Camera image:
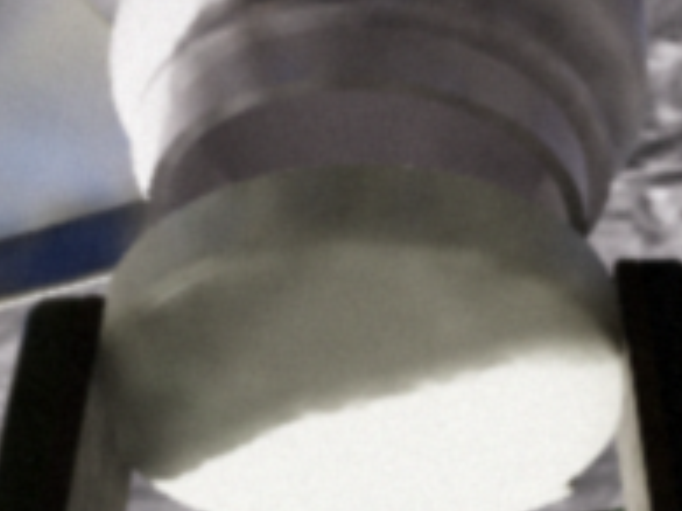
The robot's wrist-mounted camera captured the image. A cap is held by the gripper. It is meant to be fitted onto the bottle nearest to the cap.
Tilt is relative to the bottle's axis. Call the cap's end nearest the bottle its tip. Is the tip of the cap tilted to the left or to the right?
The tip is tilted to the left.
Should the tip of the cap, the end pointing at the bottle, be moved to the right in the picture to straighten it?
Yes
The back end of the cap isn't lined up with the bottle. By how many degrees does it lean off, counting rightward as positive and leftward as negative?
+5°
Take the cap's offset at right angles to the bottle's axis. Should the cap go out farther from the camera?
No
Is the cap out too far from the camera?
Yes
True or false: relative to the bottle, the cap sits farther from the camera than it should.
True
